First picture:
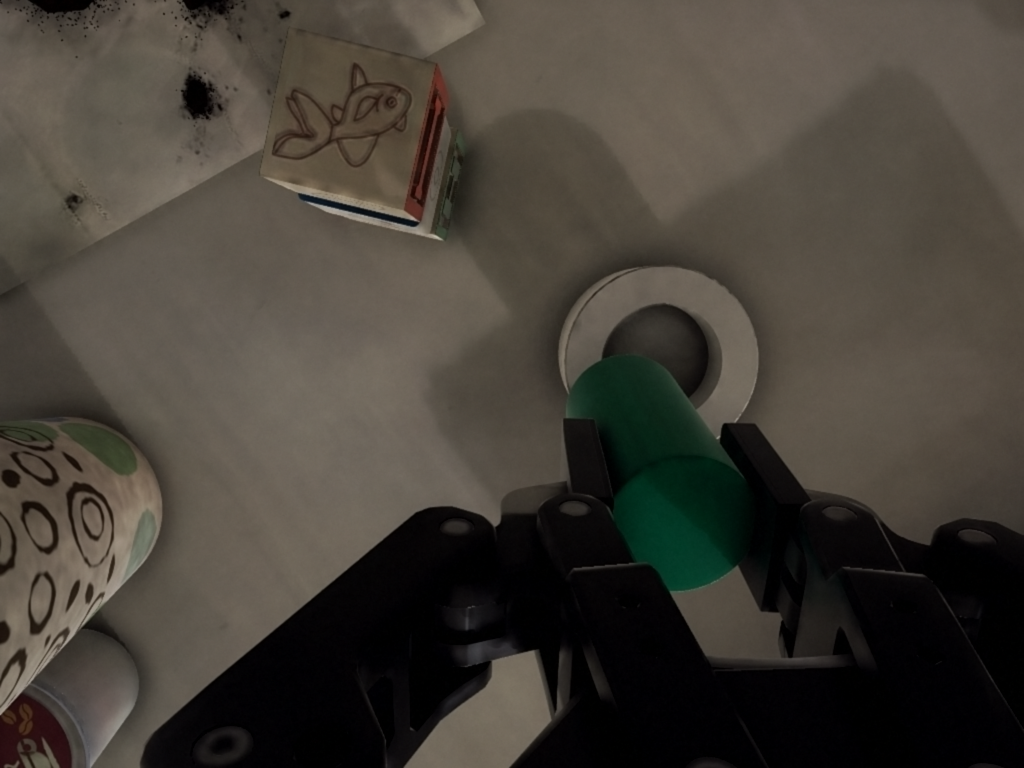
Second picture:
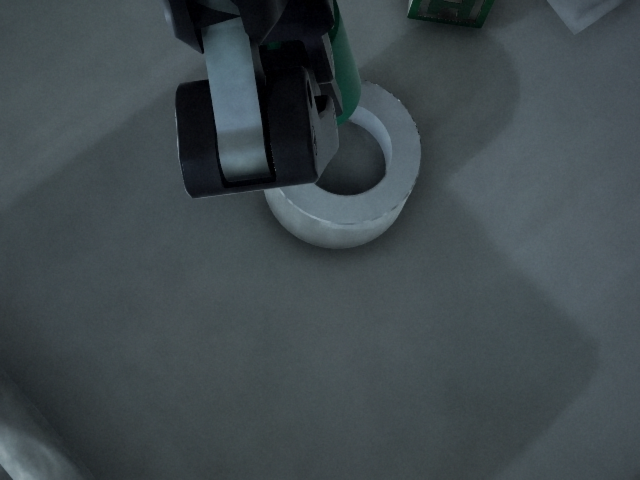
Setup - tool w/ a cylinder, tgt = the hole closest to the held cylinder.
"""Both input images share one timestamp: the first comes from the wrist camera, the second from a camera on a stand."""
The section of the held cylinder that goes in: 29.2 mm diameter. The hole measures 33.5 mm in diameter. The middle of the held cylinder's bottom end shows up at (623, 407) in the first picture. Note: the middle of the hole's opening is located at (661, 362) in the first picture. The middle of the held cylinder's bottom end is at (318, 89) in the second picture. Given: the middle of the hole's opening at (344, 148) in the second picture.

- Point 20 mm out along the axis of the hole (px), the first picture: (676, 370)
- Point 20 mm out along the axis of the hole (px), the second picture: (350, 127)
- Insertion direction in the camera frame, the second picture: [-0.08, 0.26, 0.96]
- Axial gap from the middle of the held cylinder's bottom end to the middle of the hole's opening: 21 mm
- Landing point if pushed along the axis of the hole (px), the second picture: (313, 114)
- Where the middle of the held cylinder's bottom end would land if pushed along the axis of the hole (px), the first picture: (612, 395)

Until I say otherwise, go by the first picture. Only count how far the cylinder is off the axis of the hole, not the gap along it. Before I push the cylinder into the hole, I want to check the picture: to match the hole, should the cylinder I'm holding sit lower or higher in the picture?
higher

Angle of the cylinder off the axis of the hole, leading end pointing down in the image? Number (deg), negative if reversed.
-13

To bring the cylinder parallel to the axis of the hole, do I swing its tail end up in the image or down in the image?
Up
